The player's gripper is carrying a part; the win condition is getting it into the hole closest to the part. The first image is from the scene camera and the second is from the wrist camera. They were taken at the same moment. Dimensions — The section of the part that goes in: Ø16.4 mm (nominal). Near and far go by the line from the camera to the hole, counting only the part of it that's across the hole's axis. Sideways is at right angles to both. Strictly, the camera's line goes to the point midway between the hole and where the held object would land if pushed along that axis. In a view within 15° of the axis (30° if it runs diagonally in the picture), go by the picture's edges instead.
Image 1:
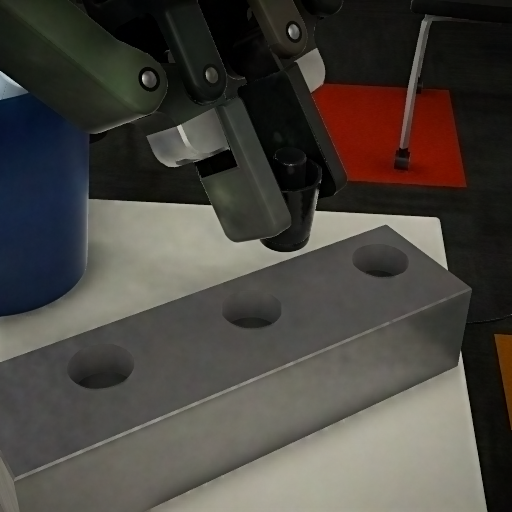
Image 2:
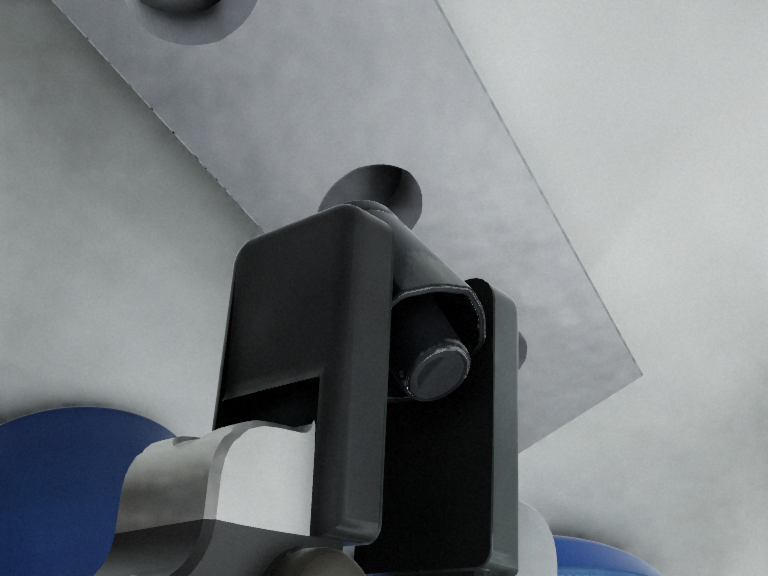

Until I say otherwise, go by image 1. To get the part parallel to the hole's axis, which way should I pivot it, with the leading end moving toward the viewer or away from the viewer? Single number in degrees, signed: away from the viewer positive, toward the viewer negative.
-5

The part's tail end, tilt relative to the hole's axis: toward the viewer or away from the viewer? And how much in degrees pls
5° toward

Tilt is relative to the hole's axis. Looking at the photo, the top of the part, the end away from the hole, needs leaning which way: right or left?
left

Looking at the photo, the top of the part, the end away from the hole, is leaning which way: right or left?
right

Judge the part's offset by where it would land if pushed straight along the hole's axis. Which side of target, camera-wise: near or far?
Far.

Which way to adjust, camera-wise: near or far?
Near.

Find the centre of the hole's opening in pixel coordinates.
[251, 308]

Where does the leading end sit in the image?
[283, 236]

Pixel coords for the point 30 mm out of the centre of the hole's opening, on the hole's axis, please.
[252, 222]

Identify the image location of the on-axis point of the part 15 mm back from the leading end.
[286, 194]

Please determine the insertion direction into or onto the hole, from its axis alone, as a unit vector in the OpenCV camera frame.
[-0.01, 0.82, 0.58]

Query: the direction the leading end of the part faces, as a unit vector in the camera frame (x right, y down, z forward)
[-0.04, 0.76, 0.64]

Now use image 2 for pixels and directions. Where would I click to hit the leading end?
[350, 244]

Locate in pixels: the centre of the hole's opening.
[370, 211]

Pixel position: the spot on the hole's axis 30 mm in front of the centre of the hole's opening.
[435, 331]

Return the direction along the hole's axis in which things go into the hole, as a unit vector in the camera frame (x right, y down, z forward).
[-0.31, -0.61, 0.73]

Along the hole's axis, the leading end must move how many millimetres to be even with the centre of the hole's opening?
19.2 mm

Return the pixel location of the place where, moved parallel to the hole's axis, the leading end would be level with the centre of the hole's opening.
[314, 172]

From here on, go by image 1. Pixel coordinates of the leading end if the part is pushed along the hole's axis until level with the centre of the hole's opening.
[281, 289]
